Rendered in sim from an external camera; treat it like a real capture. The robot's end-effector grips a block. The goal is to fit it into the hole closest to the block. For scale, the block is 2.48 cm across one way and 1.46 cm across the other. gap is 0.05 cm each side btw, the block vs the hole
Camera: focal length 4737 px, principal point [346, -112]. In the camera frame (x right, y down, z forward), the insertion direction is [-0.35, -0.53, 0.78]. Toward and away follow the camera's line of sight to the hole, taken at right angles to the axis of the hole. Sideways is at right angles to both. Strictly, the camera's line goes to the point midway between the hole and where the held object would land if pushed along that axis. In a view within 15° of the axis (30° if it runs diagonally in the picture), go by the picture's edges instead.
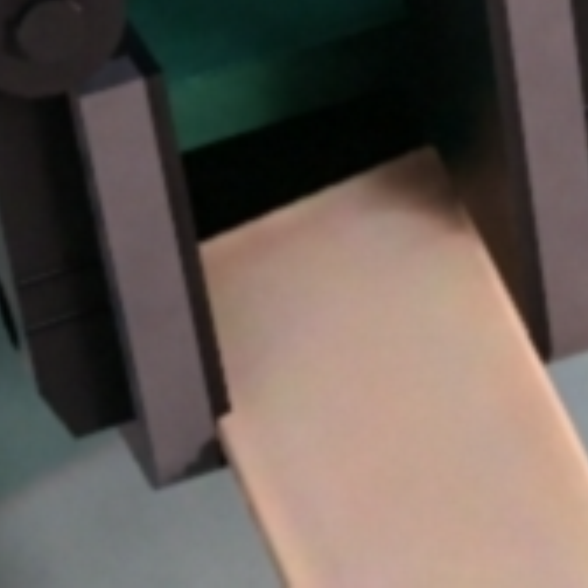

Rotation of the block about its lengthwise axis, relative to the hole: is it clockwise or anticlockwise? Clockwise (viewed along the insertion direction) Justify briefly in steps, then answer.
Across its leading end, its midline runs from [162, 310] to [447, 186]
Matched to the hole, that would run from [158, 295] to [449, 202]
So it's rolled about 11° anticlockwise
Answer: Anticlockwise
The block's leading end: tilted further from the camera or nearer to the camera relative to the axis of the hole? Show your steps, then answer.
Leading end at [305, 248]
30 mm back along its center line: [443, 547]
If it were straight, that would be at [441, 483]
The difference has a component of 65.0 px further from the camera
At about 9.25 px/mm, that's 65.0 / 9.25 = 7.0 mm
Its back end leans asin(7.0 / 30) = 13° that way, so its leading end points nearer to the camera
Answer: Nearer
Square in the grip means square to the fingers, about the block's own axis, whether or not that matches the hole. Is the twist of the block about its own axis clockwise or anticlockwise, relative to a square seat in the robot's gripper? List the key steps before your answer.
Across its leading end, its midline runs from [162, 310] to [447, 186]
Square in the fingers, that would run from [158, 294] to [449, 204]
So it's rolled about 11° anticlockwise
Answer: Anticlockwise
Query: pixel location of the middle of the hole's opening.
[319, 185]
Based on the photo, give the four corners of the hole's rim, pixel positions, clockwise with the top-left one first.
[157, 159], [458, 64], [474, 210], [182, 305]
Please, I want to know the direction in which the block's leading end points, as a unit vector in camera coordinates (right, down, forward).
[-0.36, -0.71, 0.61]
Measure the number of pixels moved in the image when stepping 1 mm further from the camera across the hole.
9.2
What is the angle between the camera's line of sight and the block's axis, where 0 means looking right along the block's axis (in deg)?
56
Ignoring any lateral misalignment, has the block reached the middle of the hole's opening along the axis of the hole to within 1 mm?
No
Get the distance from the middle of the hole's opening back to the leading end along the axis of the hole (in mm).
6.3
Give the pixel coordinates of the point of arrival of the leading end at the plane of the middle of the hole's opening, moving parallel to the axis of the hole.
[278, 203]
